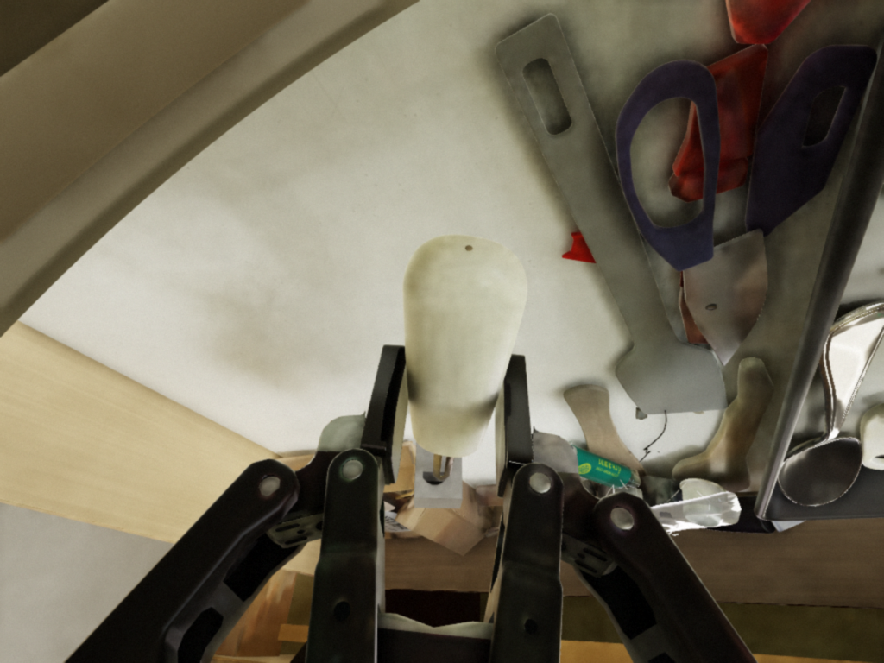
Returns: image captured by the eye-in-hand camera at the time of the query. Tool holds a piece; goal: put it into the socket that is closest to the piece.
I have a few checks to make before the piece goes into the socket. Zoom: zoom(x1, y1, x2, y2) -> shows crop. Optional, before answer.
zoom(390, 450, 490, 550)
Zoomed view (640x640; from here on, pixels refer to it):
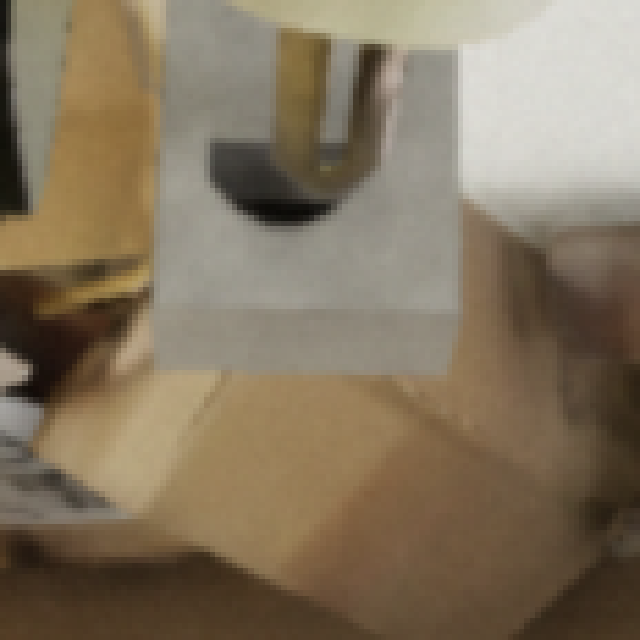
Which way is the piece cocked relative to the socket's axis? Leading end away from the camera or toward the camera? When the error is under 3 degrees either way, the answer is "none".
none
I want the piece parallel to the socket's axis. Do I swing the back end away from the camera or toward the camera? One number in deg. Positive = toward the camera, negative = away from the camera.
-1
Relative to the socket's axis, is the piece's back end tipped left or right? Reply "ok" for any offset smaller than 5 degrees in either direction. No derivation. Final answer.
ok
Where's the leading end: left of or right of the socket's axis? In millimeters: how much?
Right, 4 mm
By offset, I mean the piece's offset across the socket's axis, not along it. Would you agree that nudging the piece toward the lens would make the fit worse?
Yes
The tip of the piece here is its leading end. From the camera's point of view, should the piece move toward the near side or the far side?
Toward the far side.
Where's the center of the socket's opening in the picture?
(286, 183)
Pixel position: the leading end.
(326, 192)
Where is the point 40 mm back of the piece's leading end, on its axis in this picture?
(346, 49)
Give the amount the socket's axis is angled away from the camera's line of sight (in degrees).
16 degrees
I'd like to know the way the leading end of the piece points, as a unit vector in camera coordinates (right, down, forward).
[-0.04, 0.55, 0.84]
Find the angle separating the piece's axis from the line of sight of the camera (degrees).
15 degrees
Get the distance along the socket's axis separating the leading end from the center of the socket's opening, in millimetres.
9 mm
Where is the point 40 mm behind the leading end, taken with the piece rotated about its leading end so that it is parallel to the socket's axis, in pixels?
(341, 36)
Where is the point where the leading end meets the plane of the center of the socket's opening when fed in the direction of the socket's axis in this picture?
(323, 222)
